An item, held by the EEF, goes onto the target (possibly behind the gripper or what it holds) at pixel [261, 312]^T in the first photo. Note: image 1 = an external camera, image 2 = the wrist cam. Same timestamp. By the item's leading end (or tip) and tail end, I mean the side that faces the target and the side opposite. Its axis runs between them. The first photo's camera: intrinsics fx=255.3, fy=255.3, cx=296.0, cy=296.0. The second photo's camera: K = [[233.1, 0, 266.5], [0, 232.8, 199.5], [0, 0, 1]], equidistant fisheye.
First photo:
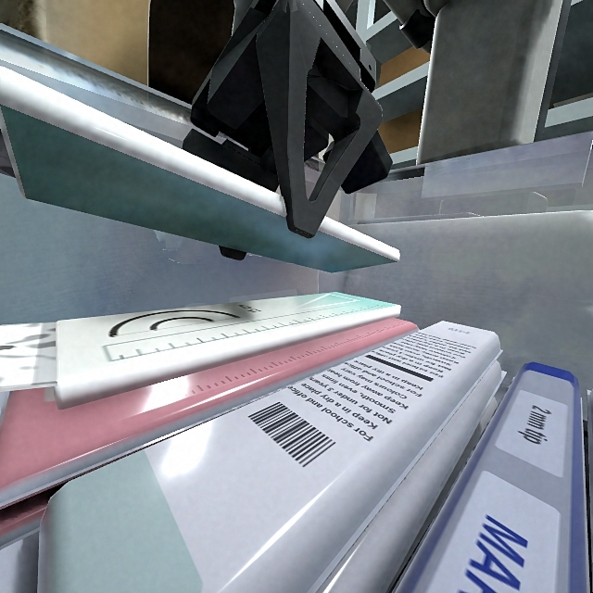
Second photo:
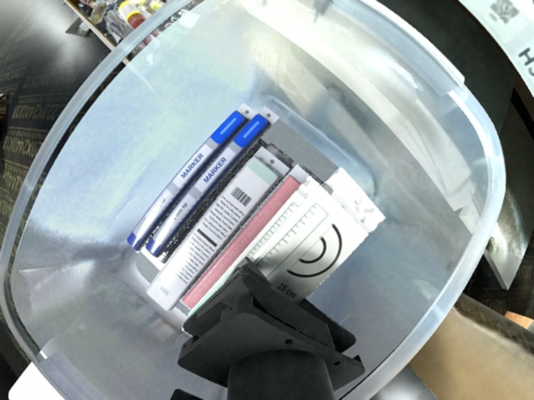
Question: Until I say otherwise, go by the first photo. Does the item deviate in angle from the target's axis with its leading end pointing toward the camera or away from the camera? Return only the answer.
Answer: toward
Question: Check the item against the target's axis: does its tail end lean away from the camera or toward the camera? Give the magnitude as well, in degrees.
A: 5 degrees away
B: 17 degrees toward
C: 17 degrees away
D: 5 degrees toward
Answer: C
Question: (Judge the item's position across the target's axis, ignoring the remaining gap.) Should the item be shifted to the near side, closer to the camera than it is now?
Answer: Yes
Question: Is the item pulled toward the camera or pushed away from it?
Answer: pushed
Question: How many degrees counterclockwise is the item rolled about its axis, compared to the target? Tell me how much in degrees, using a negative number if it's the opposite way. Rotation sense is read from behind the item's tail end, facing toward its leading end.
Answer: -1
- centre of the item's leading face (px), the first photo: (265, 239)
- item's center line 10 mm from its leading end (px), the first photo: (266, 222)
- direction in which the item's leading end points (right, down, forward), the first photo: [-0.03, 0.99, -0.11]
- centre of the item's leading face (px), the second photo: (268, 286)
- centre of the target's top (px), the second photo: (266, 270)
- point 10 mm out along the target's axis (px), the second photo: (267, 272)
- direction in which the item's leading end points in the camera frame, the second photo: [-0.08, -0.23, 0.97]
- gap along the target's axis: 40.8 mm
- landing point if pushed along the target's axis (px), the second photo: (267, 274)
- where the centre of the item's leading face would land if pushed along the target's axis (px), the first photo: (262, 310)
